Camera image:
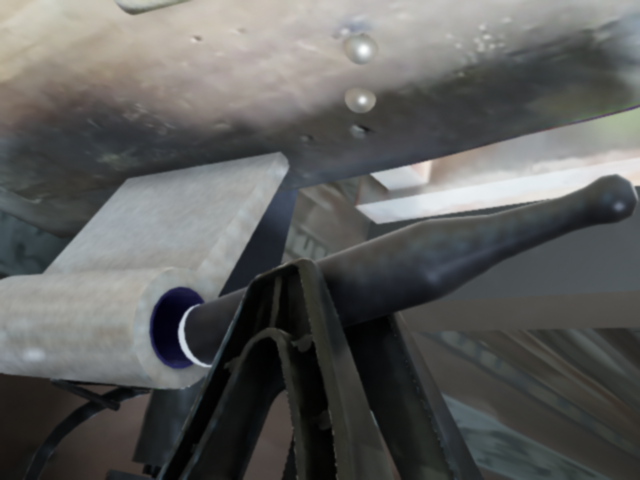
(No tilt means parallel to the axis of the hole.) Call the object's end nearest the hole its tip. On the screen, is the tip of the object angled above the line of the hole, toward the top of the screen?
No

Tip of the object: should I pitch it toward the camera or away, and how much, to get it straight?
Toward, 4°

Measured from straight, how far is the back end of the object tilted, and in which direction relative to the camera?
4°, toward the camera

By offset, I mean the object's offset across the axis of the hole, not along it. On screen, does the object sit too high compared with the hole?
No
